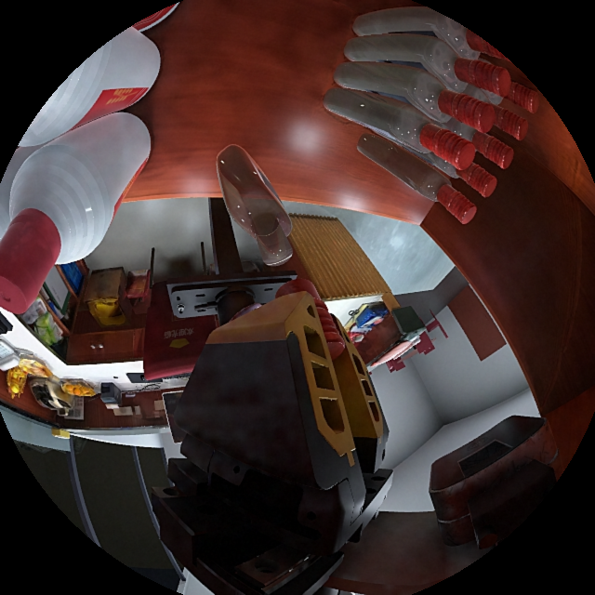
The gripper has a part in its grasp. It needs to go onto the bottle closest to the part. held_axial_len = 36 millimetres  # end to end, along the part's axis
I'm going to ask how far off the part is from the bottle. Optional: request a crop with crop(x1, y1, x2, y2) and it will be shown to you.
crop(230, 220, 340, 330)
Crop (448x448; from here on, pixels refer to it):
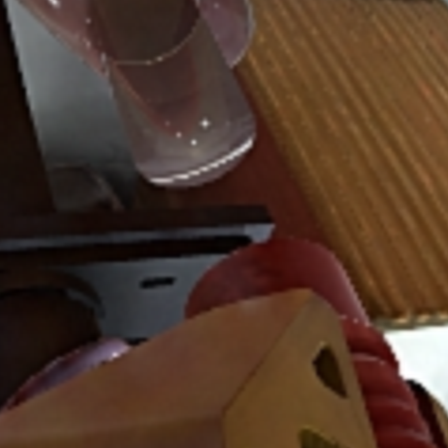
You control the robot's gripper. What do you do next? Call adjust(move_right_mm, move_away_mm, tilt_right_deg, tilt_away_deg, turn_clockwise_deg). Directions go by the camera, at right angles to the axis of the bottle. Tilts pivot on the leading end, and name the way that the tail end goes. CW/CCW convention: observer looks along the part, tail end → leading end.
adjust(-0.3, 0.4, 1, 8, 0)
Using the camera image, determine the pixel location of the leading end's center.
(264, 299)
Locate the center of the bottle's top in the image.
(195, 141)
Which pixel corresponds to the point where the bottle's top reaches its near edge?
(176, 97)
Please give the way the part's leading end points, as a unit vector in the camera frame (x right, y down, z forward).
[-0.29, -0.71, 0.64]
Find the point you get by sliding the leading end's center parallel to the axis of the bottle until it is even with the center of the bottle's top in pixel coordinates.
(196, 138)
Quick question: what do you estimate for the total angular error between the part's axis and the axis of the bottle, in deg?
8.1
